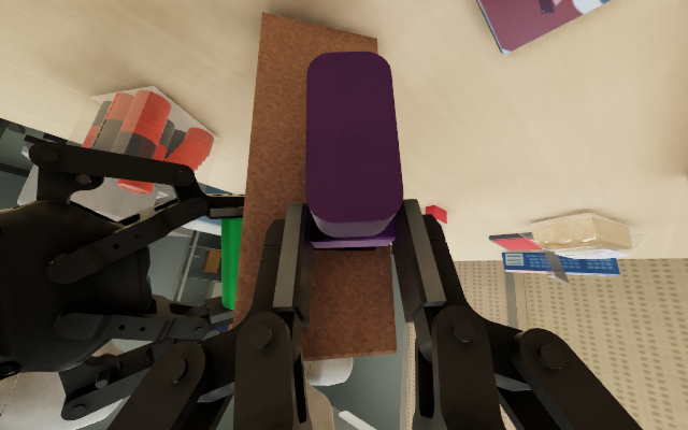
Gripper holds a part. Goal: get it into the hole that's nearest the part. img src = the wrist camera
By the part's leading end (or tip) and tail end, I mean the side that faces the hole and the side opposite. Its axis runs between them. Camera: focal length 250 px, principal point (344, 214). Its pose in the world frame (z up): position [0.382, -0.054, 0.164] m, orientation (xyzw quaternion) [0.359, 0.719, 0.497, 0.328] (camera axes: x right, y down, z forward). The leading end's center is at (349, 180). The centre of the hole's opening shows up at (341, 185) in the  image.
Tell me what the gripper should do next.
Swing the part's tail end 13.9° right, pivoting on its leading end. Shift the part 2.3 mm left. Then push it straight in.
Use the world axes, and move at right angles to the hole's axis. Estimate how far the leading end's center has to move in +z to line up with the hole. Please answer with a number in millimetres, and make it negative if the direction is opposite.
0.3
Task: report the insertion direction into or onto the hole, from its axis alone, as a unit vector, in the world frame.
[0.95, 0.31, 0.00]
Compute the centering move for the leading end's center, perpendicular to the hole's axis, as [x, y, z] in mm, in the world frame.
[0.7, -2.2, 0.3]
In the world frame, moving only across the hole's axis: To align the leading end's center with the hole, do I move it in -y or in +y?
-y
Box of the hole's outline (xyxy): [304, 123, 376, 250]
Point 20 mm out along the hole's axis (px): (352, 166)
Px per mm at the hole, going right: 2.0
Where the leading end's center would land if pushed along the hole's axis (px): (345, 185)
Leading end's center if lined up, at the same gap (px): (344, 179)
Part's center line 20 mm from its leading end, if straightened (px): (362, 160)
